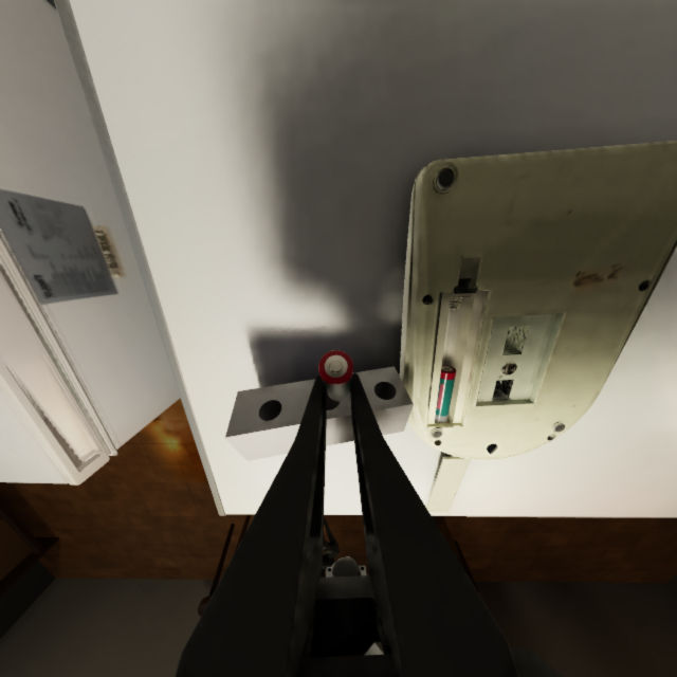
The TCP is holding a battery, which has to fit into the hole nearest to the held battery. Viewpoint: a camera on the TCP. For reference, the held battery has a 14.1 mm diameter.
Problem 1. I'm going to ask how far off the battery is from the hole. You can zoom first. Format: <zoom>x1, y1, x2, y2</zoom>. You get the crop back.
<zoom>240, 300, 410, 470</zoom>
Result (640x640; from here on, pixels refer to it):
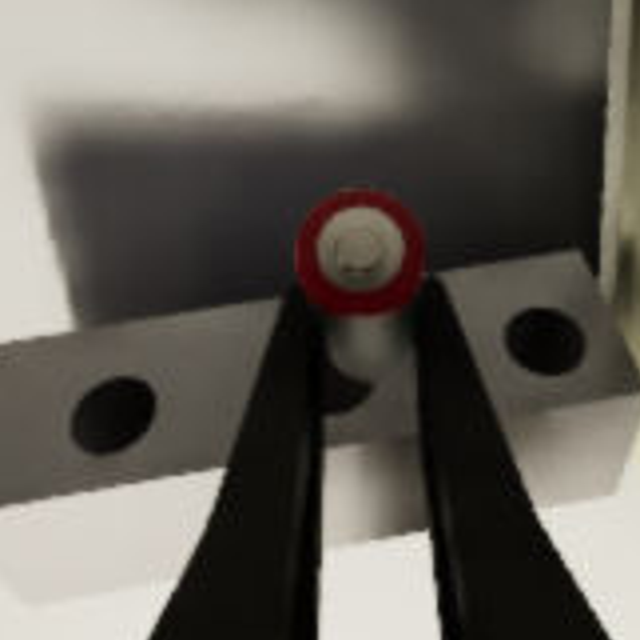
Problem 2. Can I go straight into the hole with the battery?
No. Tilt the battery's tail end 24° away from the viewer, pivoting on its leading end. Shift the battery 6.9 mm to the left and 7.0 mm away from the viewer. Then slide it straight in.
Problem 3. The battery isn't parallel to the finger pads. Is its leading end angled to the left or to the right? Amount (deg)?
0°
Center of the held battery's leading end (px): (369, 337)
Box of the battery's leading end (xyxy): [327, 295, 412, 382]
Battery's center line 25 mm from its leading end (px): (366, 302)
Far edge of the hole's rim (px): (331, 341)
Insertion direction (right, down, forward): [0.05, 0.76, 0.65]
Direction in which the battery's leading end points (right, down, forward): [0.02, 0.43, 0.90]
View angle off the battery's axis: 11°
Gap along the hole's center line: 20.7 mm
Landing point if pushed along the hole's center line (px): (375, 404)
